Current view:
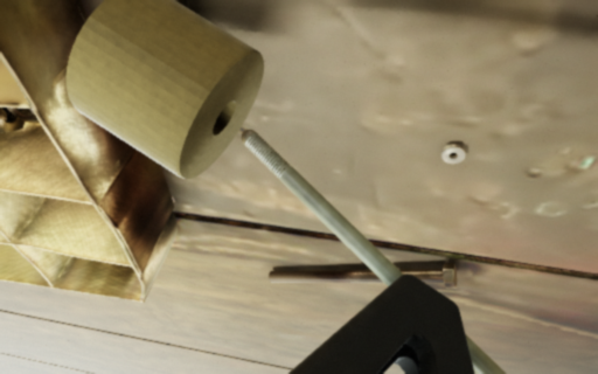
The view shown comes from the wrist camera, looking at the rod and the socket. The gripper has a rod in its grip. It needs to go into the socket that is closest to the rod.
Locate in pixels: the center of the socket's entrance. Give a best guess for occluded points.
(224, 118)
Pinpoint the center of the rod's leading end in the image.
(244, 132)
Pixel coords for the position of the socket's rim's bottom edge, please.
(214, 135)
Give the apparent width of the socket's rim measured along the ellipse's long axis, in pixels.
40 px
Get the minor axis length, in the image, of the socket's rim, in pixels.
12 px
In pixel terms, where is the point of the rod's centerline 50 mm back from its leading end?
(384, 269)
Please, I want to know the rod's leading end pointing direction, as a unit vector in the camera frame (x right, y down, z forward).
[-0.70, -0.68, 0.22]
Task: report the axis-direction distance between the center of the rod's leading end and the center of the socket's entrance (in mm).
5.5 mm
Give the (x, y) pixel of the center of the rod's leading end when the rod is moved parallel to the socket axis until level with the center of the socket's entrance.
(227, 122)
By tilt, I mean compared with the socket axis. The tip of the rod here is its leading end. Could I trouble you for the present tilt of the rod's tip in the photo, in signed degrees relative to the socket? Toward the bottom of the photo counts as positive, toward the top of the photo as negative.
-11°
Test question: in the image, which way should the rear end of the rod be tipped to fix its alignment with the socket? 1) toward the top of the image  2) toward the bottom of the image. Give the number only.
1
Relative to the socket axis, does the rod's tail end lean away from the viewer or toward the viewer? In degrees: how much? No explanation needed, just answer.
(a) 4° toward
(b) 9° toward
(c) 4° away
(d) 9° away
b
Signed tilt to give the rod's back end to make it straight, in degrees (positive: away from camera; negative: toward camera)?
+9°
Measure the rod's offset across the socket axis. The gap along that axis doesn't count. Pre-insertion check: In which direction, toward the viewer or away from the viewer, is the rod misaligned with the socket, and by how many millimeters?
Away from the viewer, 3.9 mm
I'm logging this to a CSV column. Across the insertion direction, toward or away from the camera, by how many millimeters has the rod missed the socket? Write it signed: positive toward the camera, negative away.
-3.9
